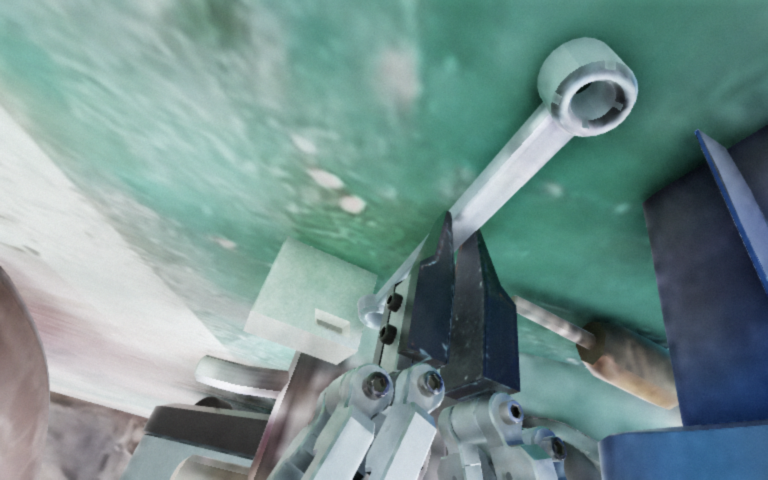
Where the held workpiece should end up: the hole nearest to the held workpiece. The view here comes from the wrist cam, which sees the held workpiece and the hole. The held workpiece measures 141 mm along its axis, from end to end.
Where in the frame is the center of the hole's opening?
(332, 323)
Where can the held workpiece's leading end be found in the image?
(369, 322)
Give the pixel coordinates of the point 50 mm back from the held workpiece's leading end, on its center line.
(423, 266)
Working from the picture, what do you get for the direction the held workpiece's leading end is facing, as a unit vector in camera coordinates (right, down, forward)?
[-0.46, 0.60, 0.65]
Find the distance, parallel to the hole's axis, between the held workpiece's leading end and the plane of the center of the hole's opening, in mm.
13.5 mm
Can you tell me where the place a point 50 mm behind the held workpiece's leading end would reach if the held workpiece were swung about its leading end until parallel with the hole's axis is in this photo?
(417, 284)
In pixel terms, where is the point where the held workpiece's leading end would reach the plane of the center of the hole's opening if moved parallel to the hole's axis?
(359, 329)
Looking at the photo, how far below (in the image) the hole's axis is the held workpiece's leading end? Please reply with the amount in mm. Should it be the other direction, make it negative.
1.5
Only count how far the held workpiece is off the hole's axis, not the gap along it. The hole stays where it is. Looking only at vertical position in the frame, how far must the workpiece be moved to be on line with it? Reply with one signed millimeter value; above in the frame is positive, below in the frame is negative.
+1.5 mm
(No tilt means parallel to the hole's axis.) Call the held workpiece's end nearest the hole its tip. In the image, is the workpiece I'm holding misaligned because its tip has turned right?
No
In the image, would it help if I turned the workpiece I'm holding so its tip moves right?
Yes
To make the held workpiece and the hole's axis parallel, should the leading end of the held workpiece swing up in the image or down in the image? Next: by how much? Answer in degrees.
Up, 10 deg
